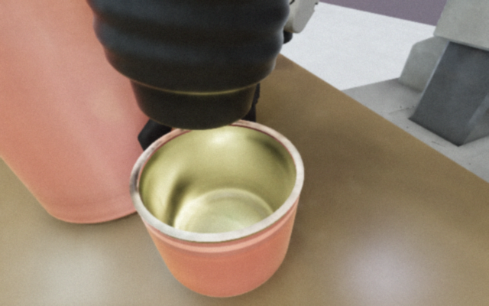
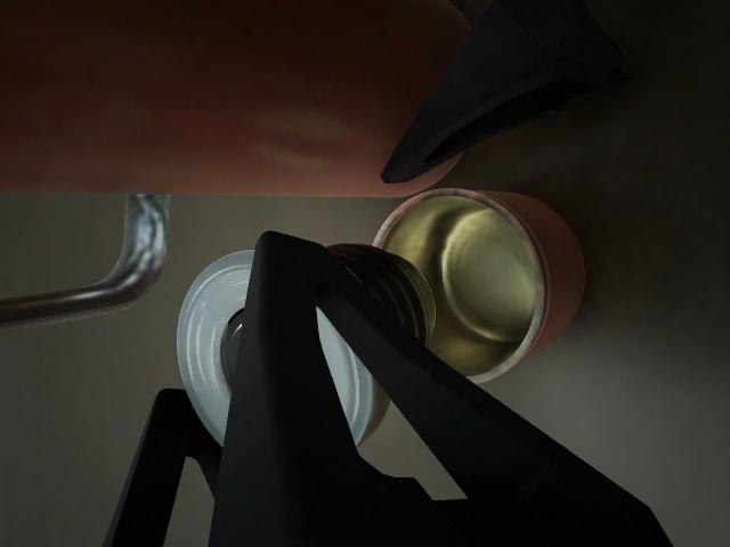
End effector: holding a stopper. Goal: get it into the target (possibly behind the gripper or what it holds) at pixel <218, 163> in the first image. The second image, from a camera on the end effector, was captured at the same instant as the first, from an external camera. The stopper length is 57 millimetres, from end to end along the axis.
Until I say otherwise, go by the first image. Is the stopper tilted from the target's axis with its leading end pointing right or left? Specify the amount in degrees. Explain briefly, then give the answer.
Leading end at (196, 98)
20 mm back along its center line: (195, 23)
If it were straight, that would be at (184, 21)
The difference has a component of 10.6 px right
At about 4.29 px/mm, that's 10.6 / 4.29 = 2.5 mm
Its rear end leans asin(2.5 / 20) = 7° that way, so its leading end points left
=> 7° left

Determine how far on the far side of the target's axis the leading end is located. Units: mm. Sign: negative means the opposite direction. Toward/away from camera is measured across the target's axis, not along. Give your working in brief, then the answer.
The first image: leading end at (196, 98), target at (218, 163)
The second image: leading end at (385, 305), target at (446, 288)
Let g be the gap along the axis, d the offset away from the first image's camera, and s the offset to the right in the first image
s ≈ -4.2 mm
In the first image it looks 19.3 mm out along the axis: 0.75 g + 0.66 d + 0.02 s = 19.3
In the second image it looks 0.7 mm across the axis (down is positive): -0.89 d + 0.47 s = 0.7
Solving: g = 28.5 mm, d = -3.0 mm
=> -3.0

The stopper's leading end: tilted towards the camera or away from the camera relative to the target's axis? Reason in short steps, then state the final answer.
Leading end at (196, 98)
20 mm back along its center line: (195, 23)
If it were straight, that would be at (184, 21)
The difference has a component of 1.2 px towards the camera
At about 0.89 px/mm, that's 1.2 / 0.89 = 1.3 mm
Its rear end leans asin(1.3 / 20) = 4° that way, so its leading end points away from the camera
=> away
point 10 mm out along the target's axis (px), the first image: (215, 142)
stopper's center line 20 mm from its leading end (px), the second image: (350, 323)
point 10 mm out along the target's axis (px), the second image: (431, 291)
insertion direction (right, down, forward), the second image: [0.58, -0.10, 0.81]
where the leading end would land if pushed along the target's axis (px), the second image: (434, 293)
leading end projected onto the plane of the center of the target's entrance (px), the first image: (207, 170)

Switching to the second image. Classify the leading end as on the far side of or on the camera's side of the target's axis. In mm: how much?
5.1 mm to the far side

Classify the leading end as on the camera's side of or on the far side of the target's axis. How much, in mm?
5.1 mm to the far side

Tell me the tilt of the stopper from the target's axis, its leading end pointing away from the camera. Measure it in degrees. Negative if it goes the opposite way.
+4

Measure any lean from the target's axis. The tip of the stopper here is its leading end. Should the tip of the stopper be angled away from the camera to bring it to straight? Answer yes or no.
no
